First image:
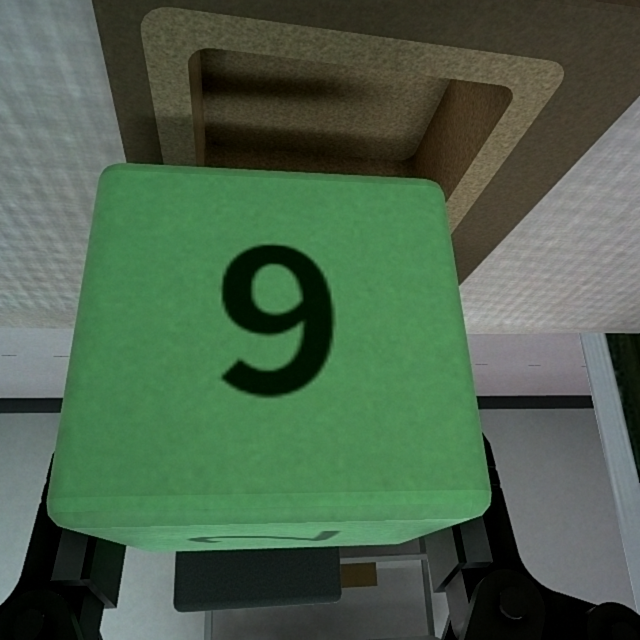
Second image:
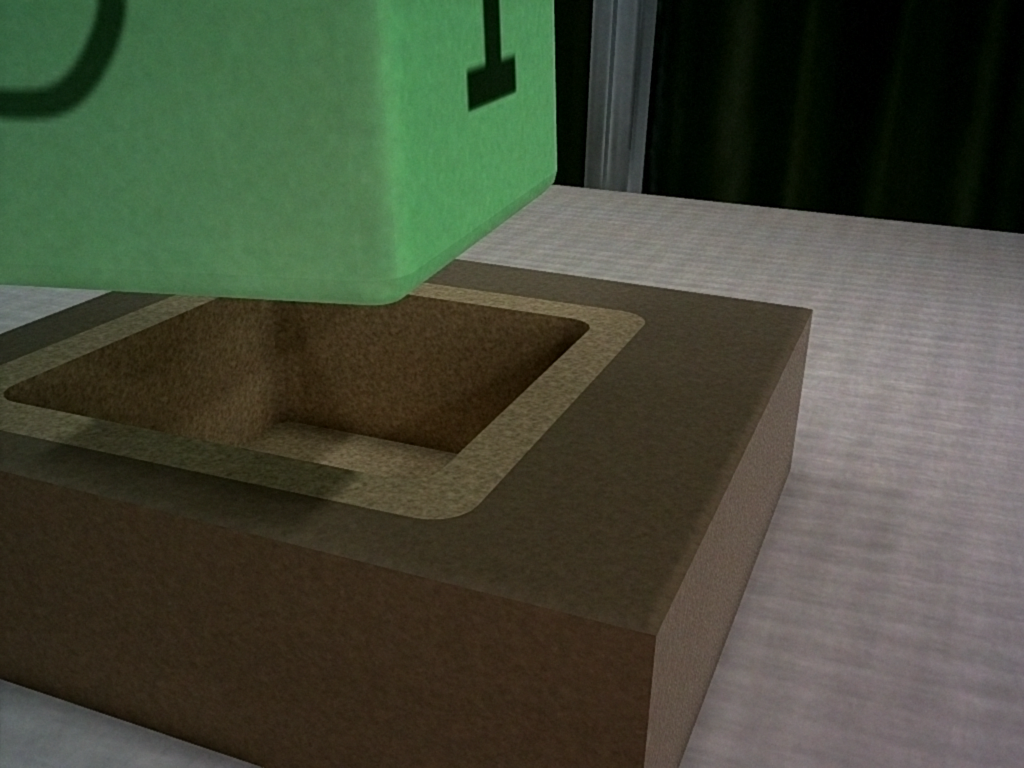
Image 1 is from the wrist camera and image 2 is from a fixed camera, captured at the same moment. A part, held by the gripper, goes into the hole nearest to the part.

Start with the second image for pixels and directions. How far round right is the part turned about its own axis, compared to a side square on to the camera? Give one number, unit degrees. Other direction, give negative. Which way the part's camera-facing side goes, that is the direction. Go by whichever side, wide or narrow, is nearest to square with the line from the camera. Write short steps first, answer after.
Across its leading end, its midline runs from (87, 222) to (489, 241)
Square to the camera, that would run from (36, 251) to (496, 212)
So it's rolled about 31° left
Answer: -31
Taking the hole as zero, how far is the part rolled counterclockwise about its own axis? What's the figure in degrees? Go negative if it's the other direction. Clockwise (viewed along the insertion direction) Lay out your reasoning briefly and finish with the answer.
Across its leading end, its midline runs from (87, 222) to (489, 241)
Matched to the hole, that would run from (97, 219) to (482, 246)
So it's rolled about 4° counterclockwise
Answer: 4
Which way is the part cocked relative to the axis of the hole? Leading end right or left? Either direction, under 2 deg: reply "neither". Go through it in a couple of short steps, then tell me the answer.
Leading end at (275, 231)
30 mm back along its center line: (251, 27)
If it were straight, that would be at (264, 27)
The difference has a component of 12.8 px left
At about 7.11 px/mm, that's 12.8 / 7.11 = 1.8 mm
Its back end leans asin(1.8 / 30) = 3° that way, so its leading end points right
Answer: right
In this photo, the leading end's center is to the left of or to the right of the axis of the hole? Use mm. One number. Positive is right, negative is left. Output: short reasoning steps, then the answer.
Leading end at (275, 231), hole at (325, 355)
Gap along the axis ≈ 26.4 mm
Pushed straight in, it lands at (284, 389)
Its miss has a component of 42.9 px left
Scale that way ≈ 5.96 px/mm
Offset = 42.9 / 5.96 = 7.2 mm
Answer: -7.2
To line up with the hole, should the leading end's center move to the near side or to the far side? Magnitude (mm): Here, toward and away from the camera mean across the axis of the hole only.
far side, 15.1 mm
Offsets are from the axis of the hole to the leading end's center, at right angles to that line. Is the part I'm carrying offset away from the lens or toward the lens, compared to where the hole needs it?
It's offset toward the lens.
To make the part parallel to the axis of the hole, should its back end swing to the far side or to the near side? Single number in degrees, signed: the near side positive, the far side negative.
1
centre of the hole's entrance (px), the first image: (333, 169)
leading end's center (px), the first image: (276, 252)
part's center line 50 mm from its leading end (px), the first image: (276, 440)
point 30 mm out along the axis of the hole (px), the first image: (339, 263)
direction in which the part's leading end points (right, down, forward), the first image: [-0.04, -0.91, 0.42]
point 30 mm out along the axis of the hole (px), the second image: (319, 187)
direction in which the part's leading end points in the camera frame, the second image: [0.03, 0.93, 0.37]
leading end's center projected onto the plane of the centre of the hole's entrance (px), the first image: (274, 169)
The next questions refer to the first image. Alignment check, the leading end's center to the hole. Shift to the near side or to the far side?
far side
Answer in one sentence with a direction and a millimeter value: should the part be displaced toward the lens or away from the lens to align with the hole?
It should be displaced 0.8 mm away from the lens.
